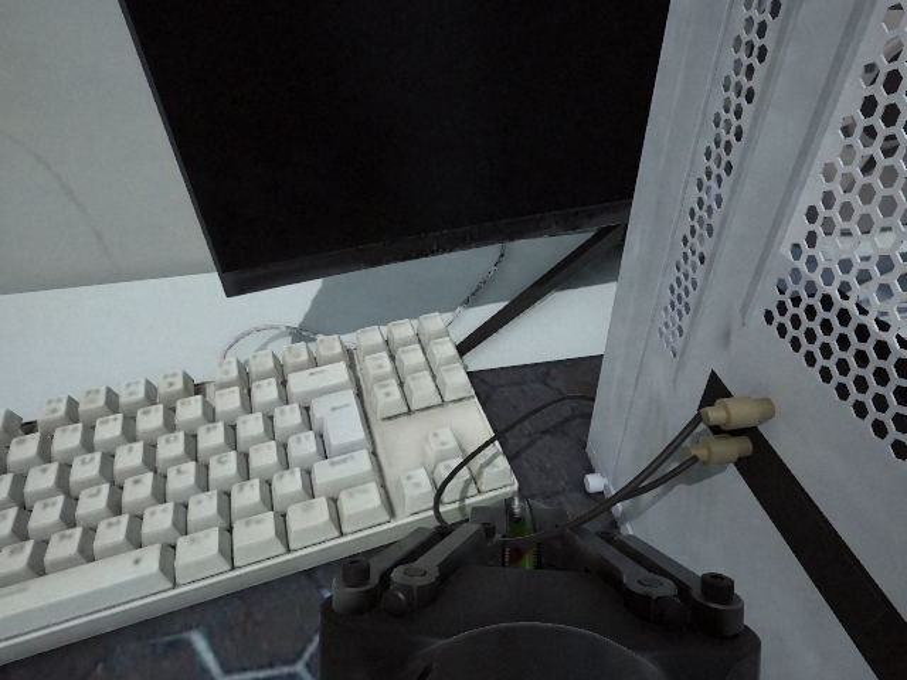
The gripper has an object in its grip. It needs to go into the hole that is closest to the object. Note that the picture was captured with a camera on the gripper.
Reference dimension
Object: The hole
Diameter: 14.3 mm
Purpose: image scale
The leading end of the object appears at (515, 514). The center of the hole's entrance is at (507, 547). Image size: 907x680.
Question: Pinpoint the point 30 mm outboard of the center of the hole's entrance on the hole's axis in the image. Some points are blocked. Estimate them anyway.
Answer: (510, 506)

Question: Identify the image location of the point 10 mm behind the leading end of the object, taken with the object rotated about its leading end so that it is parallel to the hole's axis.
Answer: (516, 500)

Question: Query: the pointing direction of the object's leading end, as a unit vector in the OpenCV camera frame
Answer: [0.02, 0.82, 0.57]

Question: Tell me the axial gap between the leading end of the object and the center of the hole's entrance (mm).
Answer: 12 mm

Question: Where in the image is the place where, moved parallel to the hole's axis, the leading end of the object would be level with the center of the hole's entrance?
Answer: (514, 530)

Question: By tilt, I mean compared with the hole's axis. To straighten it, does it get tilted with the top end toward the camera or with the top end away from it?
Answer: Top toward

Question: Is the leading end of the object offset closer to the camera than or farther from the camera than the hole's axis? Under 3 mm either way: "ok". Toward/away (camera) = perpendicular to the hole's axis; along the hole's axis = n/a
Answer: Farther

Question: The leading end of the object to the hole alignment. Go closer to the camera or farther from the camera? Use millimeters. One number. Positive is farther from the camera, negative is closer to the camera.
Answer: -8

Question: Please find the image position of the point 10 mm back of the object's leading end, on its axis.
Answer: (516, 498)

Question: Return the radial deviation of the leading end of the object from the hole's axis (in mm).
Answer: 9 mm
